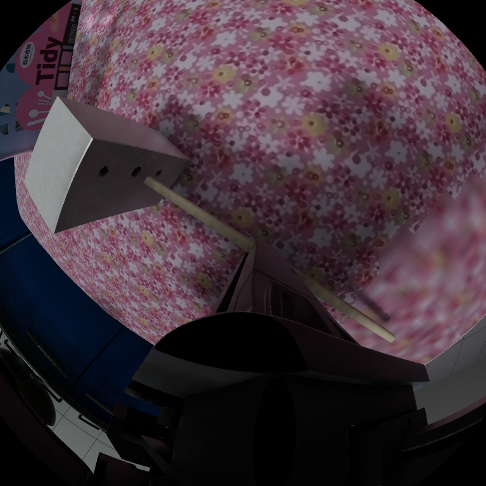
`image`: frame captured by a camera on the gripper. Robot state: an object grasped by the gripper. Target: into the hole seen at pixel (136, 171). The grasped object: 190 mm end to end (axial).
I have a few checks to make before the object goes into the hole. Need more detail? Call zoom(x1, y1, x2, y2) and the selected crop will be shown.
zoom(100, 140, 200, 240)
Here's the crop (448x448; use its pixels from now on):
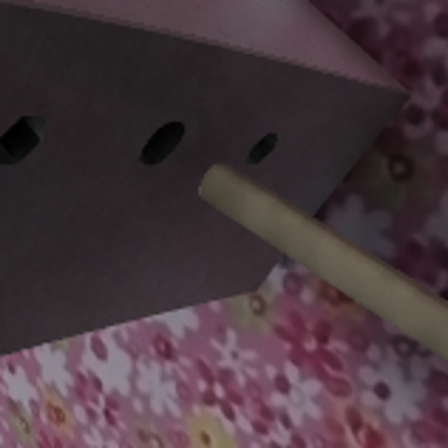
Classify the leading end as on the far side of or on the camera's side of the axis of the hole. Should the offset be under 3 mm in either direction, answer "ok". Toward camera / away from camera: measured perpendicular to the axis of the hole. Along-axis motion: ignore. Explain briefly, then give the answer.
Leading end at (210, 178), hole at (162, 143)
Gap along the axis ≈ 3.2 mm
Pushed straight in, it lands at (192, 159)
Its miss has a component of 32.0 px away from the camera
Scale that way ≈ 4.32 px/mm
Offset = 32.0 / 4.32 = 7.4 mm
=> far side
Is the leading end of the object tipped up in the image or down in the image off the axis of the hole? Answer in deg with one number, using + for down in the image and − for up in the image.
11
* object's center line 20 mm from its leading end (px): (361, 275)
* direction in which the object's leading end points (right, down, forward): [-0.83, -0.54, -0.16]
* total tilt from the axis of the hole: 11 degrees
